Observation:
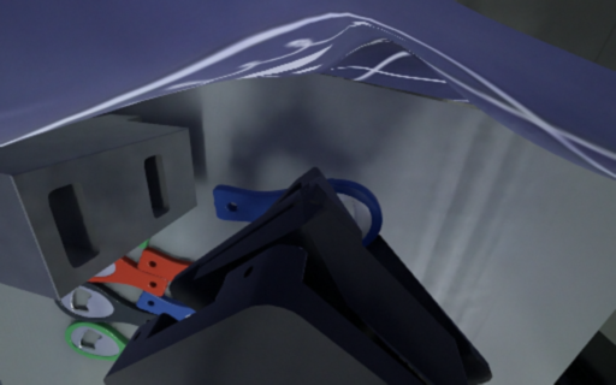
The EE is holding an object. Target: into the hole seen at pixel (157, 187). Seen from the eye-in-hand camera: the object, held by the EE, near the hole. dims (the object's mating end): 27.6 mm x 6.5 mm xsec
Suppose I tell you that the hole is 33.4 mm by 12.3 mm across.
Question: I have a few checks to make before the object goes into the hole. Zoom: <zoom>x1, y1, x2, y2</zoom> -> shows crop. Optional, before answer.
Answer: <zoom>130, 100, 310, 280</zoom>
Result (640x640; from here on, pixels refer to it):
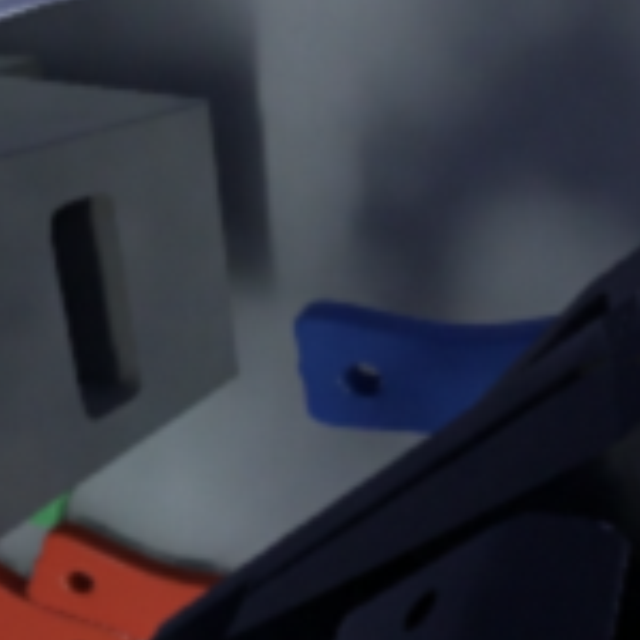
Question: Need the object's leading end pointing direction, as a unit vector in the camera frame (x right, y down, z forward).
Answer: [-0.99, -0.14, 0.09]
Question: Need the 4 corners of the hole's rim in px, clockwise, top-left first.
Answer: (45, 210), (111, 188), (143, 392), (86, 428)
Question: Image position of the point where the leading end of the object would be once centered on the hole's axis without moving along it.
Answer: (226, 331)
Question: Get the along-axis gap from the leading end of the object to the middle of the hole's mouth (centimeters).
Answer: 2.1 cm
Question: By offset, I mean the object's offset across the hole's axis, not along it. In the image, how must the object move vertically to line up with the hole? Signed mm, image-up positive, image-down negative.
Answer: +2 mm
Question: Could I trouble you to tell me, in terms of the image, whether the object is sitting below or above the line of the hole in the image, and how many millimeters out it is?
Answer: Below, 2 mm
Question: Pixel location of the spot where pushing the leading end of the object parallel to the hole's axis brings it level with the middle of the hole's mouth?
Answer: (187, 340)
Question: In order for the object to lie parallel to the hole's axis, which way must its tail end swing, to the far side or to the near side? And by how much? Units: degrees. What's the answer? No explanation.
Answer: near side, 7 degrees
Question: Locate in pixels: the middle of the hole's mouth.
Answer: (98, 309)
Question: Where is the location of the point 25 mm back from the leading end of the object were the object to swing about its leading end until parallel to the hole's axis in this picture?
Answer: (443, 385)
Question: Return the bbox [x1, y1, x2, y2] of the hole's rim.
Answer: [45, 188, 143, 428]
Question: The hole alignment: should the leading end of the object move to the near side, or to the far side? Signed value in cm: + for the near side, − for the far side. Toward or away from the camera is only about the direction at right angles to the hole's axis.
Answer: 2.2
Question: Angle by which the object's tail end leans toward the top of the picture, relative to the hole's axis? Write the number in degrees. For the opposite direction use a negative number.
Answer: 2
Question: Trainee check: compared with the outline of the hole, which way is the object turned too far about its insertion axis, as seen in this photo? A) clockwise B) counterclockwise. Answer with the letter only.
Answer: B
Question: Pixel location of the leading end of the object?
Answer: (302, 360)
